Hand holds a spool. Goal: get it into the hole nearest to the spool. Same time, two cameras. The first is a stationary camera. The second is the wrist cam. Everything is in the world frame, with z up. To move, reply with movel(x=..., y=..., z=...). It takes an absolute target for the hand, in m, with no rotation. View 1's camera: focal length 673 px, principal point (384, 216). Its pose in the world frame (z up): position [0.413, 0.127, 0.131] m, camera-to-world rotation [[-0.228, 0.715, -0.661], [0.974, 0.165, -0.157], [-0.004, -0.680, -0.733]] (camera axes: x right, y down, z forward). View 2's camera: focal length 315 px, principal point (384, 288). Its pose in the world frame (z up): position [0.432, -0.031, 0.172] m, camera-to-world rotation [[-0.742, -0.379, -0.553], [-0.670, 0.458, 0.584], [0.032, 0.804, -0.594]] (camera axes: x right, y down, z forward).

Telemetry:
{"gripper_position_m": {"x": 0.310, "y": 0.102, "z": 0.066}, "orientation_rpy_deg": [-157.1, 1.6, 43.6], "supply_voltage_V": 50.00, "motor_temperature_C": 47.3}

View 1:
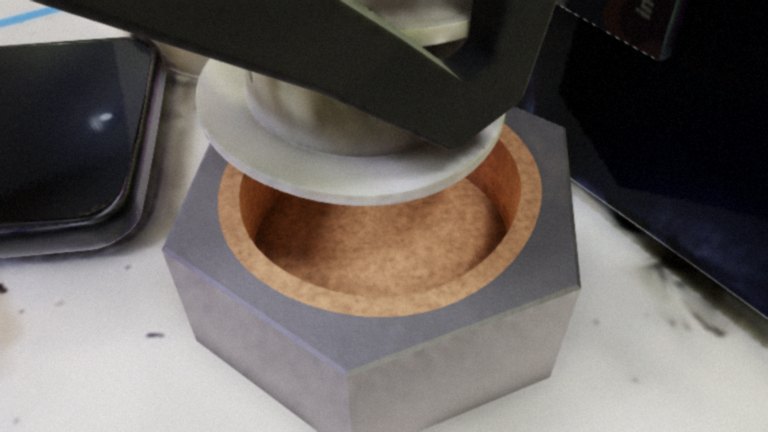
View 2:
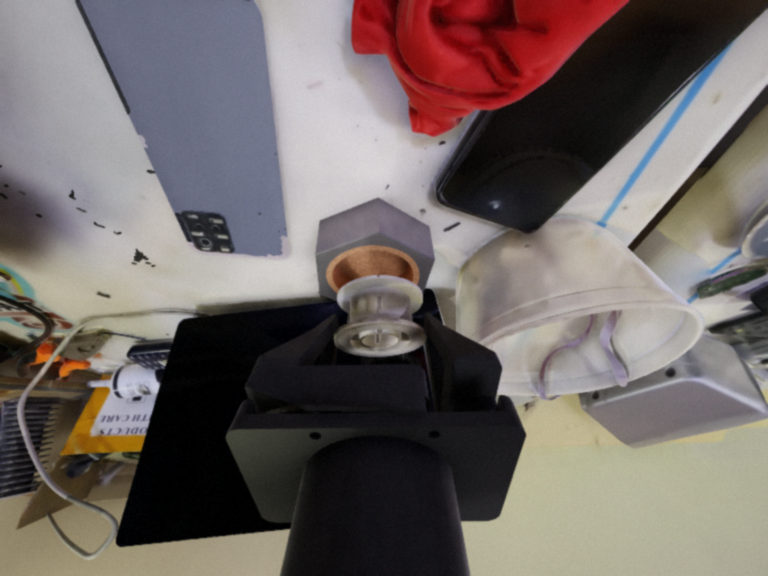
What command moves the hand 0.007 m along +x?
movel(x=0.317, y=0.102, z=0.066)
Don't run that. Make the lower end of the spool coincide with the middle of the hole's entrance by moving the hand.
movel(x=0.311, y=0.107, z=0.046)
